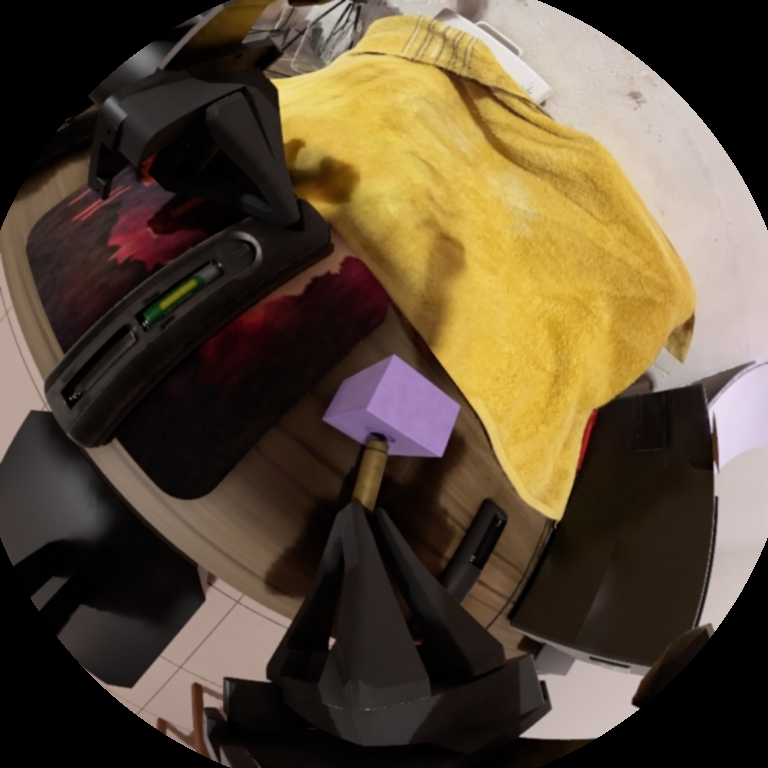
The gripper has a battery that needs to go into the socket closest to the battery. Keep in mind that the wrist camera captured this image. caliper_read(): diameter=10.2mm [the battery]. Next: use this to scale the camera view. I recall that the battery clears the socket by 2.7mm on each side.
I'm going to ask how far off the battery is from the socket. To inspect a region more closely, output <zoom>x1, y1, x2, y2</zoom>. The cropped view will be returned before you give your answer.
<zoom>320, 390, 450, 520</zoom>
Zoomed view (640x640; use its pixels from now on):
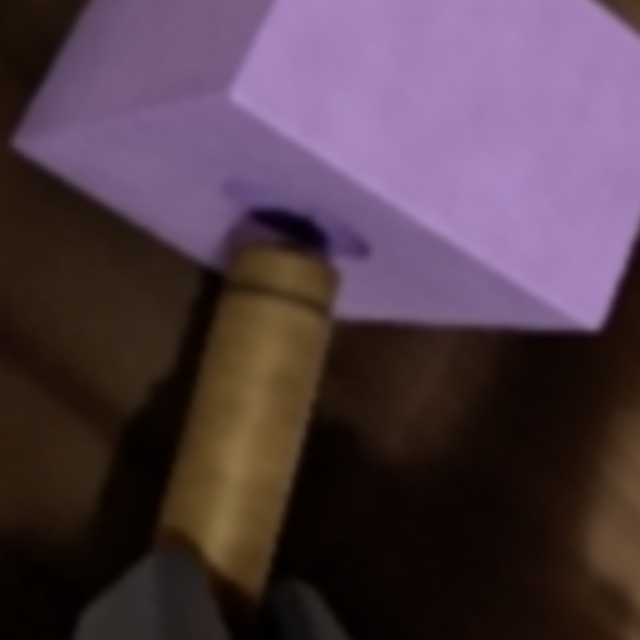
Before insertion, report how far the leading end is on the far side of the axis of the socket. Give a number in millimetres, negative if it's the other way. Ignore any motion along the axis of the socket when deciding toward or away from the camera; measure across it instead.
-5
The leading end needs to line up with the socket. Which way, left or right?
Left
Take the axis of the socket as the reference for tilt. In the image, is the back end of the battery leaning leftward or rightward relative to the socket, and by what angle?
Rightward, 10°
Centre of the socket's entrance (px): x=296, y=220
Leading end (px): x=292, y=248
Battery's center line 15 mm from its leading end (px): x=250, y=406
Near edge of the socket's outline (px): x=305, y=200
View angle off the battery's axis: 77°
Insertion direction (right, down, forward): [0.41, -0.82, 0.41]
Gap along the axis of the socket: 4 mm
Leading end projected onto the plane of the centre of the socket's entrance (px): x=309, y=211
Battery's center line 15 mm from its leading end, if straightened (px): x=221, y=395
